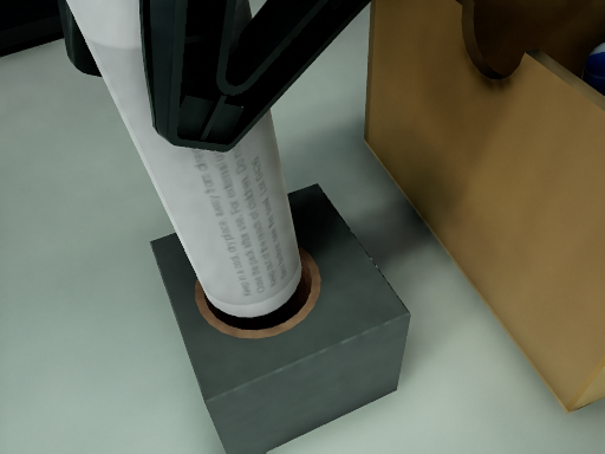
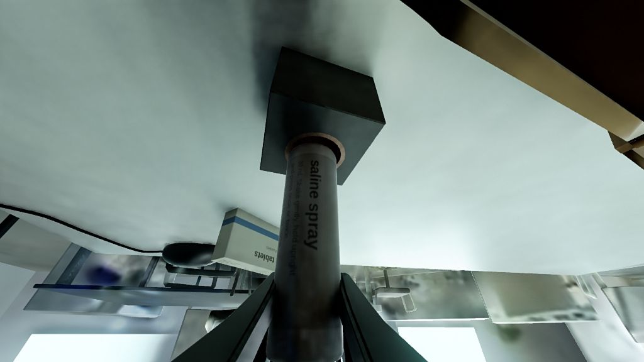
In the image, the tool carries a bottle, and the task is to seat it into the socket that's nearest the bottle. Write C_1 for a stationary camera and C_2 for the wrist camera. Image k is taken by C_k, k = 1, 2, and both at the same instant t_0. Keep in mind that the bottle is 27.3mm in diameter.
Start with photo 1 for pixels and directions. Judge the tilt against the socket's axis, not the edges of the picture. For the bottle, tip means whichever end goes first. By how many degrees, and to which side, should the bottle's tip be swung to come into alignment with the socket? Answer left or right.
4.4 degrees, left

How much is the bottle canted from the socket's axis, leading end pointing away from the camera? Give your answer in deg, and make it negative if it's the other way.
+2.3

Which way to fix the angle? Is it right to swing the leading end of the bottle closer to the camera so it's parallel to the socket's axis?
yes

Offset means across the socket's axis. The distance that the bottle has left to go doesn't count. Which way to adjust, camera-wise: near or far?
Near.

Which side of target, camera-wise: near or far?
Far.
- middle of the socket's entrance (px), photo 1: [257, 283]
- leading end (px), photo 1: [253, 277]
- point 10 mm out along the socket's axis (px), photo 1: [253, 260]
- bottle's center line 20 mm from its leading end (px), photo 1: [238, 232]
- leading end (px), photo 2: [312, 157]
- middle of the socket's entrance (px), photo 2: [315, 155]
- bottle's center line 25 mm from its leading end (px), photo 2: [310, 195]
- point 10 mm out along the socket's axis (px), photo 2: [314, 169]
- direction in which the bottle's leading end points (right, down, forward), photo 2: [0.01, -0.85, 0.52]
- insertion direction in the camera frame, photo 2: [0.00, -0.81, 0.59]
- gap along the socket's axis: 1.2 mm
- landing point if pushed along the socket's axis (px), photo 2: [312, 155]
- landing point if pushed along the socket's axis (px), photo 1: [254, 279]

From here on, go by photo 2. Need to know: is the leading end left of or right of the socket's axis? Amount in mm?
1.6 mm left

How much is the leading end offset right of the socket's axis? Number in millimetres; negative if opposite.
-1.6
